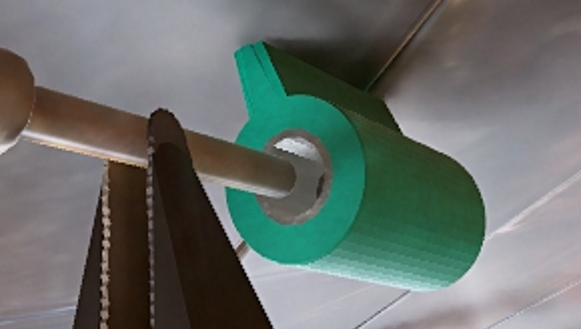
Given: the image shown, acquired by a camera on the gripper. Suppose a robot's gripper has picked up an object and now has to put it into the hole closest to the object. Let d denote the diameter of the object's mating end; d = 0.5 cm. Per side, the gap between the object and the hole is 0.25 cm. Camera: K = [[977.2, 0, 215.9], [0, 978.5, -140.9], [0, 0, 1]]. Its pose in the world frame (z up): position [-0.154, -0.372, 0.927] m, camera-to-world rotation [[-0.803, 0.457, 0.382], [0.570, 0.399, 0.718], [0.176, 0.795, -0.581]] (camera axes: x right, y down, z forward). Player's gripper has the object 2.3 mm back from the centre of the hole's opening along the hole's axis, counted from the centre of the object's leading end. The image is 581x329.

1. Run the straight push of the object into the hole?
Yes. It's lined up and straight, so slide it straight in.
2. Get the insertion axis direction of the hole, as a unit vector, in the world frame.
[0.00, 1.00, 0.00]
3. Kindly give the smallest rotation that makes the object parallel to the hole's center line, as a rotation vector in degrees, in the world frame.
[2, 0, 0]
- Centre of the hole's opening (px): x=291, y=176
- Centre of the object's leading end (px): x=281, y=178
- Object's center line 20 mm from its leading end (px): x=189, y=154
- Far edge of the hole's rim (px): x=261, y=166
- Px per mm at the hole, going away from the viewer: 6.6
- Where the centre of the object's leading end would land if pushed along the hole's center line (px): x=290, y=181
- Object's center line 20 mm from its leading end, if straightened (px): x=189, y=148
